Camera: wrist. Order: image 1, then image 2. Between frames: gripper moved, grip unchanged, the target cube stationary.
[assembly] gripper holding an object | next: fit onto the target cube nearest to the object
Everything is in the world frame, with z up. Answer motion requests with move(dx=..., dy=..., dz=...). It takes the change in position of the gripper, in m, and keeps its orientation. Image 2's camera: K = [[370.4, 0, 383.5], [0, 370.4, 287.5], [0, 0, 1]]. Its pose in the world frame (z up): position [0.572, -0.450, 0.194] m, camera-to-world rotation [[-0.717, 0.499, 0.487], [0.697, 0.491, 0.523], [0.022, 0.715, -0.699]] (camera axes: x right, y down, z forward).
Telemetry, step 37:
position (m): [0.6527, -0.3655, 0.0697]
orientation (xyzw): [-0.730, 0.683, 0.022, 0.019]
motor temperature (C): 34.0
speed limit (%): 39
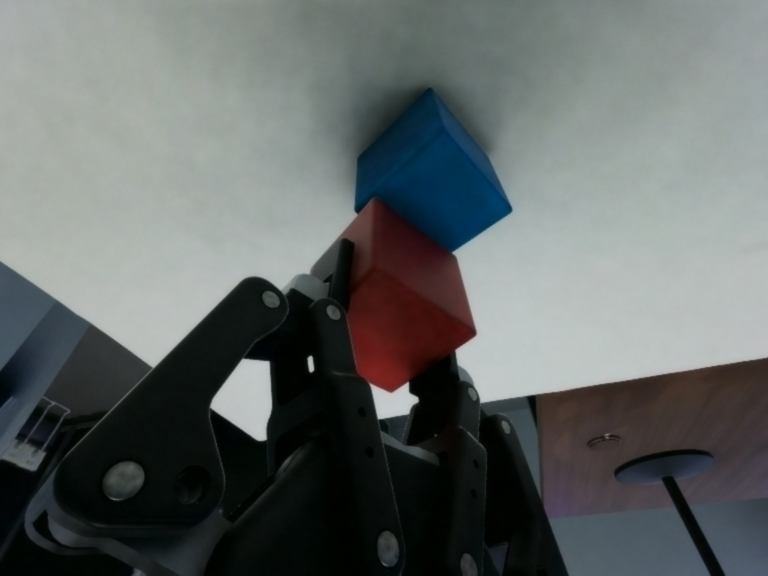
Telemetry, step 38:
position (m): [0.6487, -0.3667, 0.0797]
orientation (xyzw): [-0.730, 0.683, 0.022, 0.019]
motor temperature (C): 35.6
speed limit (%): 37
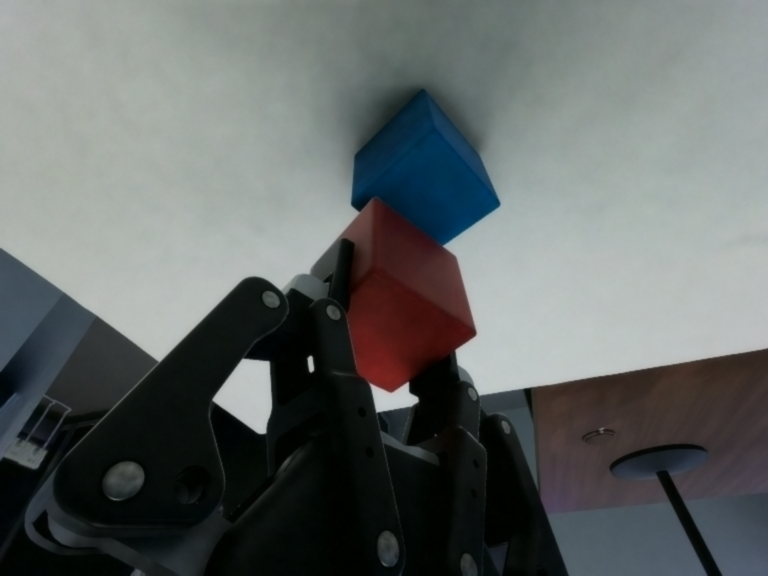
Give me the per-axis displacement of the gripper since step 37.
[-0.0040, -0.0012, 0.0100]
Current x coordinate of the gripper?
0.6487 m
